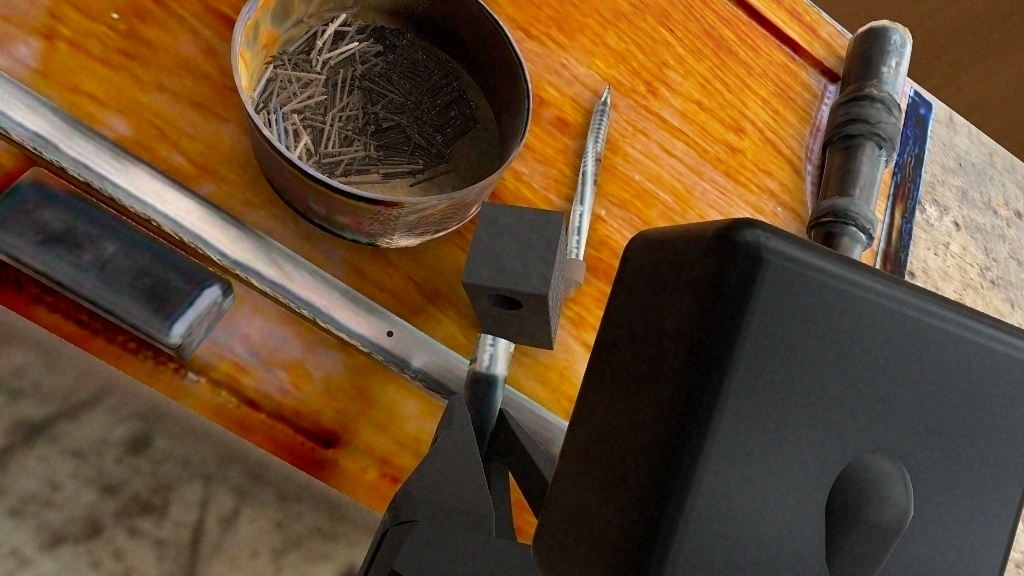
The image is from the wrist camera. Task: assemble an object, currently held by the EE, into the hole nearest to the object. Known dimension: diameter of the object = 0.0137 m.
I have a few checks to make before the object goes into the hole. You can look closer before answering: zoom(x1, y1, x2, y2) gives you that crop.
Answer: zoom(430, 240, 620, 430)
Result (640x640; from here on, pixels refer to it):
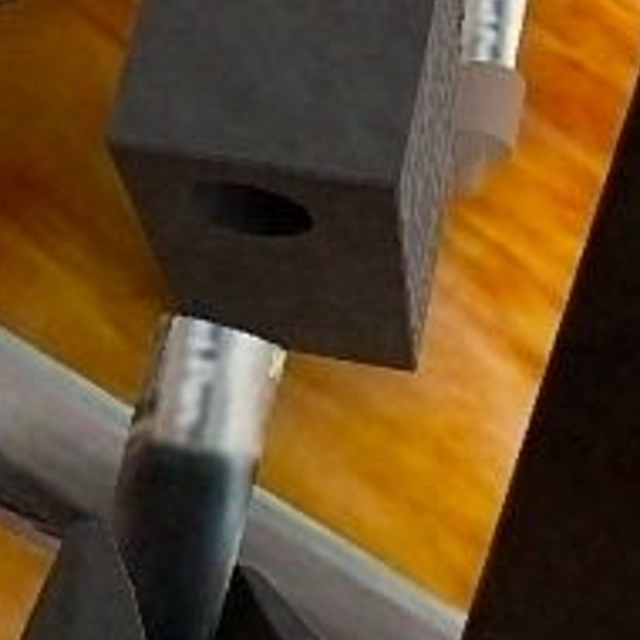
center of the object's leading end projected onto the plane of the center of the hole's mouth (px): (253, 203)

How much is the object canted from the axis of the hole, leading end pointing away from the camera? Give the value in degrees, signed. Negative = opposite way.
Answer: -10.4

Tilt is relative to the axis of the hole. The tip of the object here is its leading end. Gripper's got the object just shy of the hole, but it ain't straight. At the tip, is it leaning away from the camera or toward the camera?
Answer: Toward
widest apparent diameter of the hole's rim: 136 px
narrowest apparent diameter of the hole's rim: 47 px
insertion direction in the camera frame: [0.21, -0.90, 0.38]
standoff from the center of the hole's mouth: 14.3 mm
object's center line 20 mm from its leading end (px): (172, 528)
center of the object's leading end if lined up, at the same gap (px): (216, 337)
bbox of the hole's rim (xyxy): [180, 181, 314, 237]
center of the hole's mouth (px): (246, 210)
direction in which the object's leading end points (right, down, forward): [0.25, -0.95, 0.20]
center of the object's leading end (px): (223, 332)

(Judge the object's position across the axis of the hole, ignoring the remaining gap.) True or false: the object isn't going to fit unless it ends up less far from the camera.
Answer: False

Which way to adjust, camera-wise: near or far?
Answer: Far.
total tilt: 10.5 degrees
